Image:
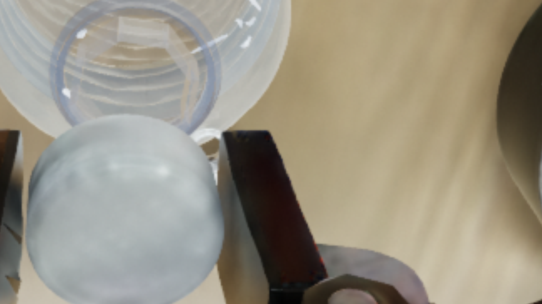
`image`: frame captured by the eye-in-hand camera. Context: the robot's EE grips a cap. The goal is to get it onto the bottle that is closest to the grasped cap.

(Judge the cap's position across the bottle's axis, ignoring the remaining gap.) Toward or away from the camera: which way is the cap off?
Away from the camera
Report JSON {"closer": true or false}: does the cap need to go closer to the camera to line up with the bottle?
{"closer": true}
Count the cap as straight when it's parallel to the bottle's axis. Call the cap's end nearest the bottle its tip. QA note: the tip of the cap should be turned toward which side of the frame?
Right
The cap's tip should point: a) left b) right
b
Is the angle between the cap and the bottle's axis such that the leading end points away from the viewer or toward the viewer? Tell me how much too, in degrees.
toward, 8°
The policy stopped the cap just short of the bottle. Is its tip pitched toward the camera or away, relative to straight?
Its tip is pitched toward the camera.
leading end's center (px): (122, 195)
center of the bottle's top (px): (133, 94)
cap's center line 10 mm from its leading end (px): (124, 241)
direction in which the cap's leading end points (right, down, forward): [-0.07, -0.50, 0.86]
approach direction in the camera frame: [-0.03, -0.38, 0.92]
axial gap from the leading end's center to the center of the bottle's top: 28.8 mm
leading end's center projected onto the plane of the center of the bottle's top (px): (126, 107)
